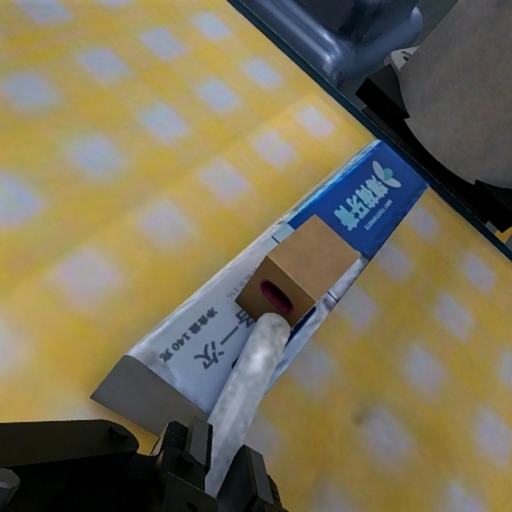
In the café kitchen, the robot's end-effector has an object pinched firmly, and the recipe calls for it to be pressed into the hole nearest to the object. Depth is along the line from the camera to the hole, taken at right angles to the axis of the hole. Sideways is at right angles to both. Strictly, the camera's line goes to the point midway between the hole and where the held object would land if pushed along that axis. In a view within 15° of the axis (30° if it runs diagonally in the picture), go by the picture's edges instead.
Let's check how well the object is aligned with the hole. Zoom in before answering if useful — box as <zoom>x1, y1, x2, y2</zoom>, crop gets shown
<zoom>110, 240, 330, 460</zoom>
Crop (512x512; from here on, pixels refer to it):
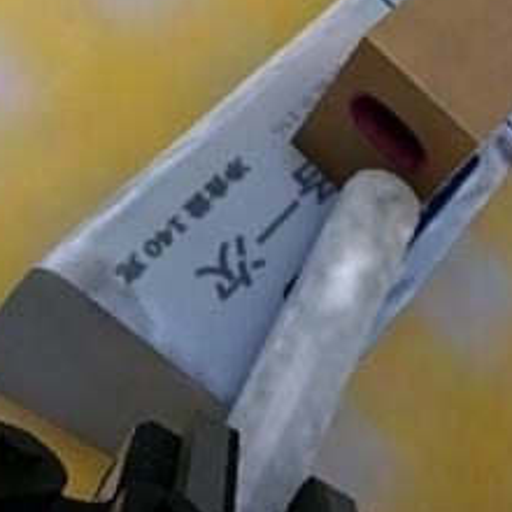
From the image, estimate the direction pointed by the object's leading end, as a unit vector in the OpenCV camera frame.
[0.41, -0.68, 0.61]
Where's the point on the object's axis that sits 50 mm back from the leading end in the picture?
[267, 426]
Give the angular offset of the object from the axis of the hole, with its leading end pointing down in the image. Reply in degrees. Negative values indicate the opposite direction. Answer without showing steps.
-15
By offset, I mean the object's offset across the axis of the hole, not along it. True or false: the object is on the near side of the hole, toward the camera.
False
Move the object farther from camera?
No
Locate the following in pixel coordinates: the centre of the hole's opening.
[387, 132]
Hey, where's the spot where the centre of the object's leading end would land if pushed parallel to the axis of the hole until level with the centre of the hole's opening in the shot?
[400, 172]
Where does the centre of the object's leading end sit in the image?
[394, 178]
